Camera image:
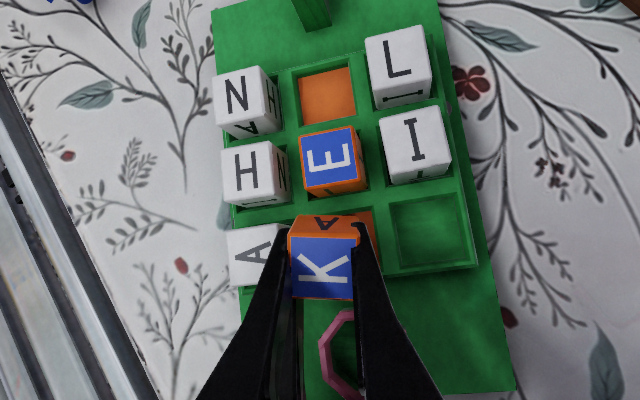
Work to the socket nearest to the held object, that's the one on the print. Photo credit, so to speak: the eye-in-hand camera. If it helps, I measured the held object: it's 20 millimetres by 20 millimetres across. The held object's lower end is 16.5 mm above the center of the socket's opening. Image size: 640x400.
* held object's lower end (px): (327, 243)
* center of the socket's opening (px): (346, 242)
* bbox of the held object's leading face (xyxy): [296, 213, 358, 273]
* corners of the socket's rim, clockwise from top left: (311, 216), (372, 206), (383, 270), (319, 279)
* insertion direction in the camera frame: [0.22, 0.12, 0.97]
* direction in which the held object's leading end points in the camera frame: [0.08, -0.22, 0.97]
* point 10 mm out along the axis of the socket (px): (341, 242)
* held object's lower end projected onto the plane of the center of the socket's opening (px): (336, 244)
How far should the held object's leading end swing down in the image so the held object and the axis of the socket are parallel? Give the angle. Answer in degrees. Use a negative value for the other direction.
20
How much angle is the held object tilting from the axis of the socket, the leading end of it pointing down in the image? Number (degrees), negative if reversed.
-20
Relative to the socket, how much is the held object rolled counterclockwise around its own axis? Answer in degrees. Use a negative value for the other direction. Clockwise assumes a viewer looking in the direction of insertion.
-12
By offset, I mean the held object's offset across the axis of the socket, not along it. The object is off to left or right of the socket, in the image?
Left
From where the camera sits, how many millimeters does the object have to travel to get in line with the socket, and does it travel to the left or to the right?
3.6 mm, to the right
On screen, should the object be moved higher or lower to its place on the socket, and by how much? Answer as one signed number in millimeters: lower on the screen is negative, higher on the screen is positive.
+0.6 mm
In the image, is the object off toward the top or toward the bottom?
Bottom
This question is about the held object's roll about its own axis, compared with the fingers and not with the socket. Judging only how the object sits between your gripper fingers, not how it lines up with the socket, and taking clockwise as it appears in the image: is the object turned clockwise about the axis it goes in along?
Yes
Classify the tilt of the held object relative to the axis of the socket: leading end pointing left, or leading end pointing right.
left
